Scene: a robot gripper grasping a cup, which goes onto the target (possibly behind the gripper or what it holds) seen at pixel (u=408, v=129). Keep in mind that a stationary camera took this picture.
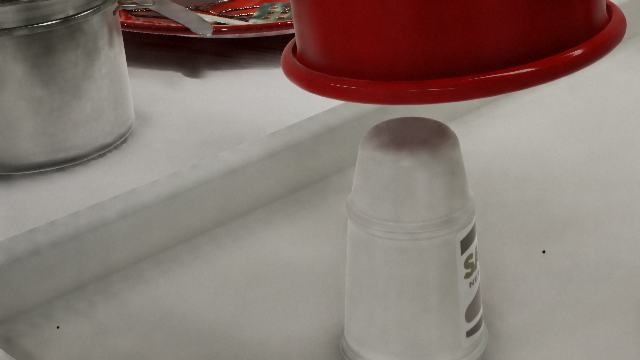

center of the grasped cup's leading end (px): x=450, y=49
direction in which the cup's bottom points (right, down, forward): [0.15, 0.91, 0.38]
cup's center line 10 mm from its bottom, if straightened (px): x=450, y=13
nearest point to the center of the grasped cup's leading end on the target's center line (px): x=406, y=47
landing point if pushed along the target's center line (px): x=452, y=131

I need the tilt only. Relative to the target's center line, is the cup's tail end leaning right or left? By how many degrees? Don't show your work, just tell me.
left, 5°

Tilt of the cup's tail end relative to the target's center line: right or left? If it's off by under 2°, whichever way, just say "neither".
left

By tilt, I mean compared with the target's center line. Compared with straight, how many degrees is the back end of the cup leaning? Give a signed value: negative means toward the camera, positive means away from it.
+2°

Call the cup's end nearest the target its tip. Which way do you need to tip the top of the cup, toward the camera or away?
toward

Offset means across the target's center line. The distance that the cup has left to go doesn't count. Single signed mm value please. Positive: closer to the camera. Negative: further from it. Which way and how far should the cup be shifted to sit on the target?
-2.3

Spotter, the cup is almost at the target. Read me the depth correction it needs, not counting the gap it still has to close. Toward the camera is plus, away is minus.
-2.3 mm
